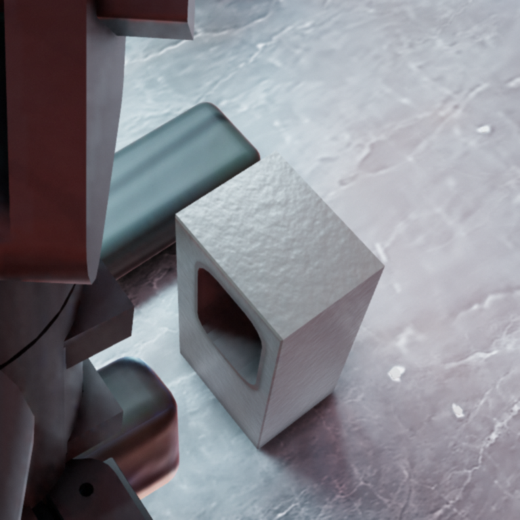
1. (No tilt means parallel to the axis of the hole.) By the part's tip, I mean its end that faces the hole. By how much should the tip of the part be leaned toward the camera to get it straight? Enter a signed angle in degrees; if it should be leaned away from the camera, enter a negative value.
7°

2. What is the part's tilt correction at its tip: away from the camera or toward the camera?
The tip needs 7° toward the camera.

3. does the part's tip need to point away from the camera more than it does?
no

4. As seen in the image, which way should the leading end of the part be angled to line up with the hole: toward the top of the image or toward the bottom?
top

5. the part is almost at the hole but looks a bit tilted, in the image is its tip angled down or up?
its tip is angled down.

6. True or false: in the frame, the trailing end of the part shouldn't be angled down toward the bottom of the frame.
False

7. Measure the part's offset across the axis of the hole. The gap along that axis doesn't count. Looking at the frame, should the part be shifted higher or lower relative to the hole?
Higher
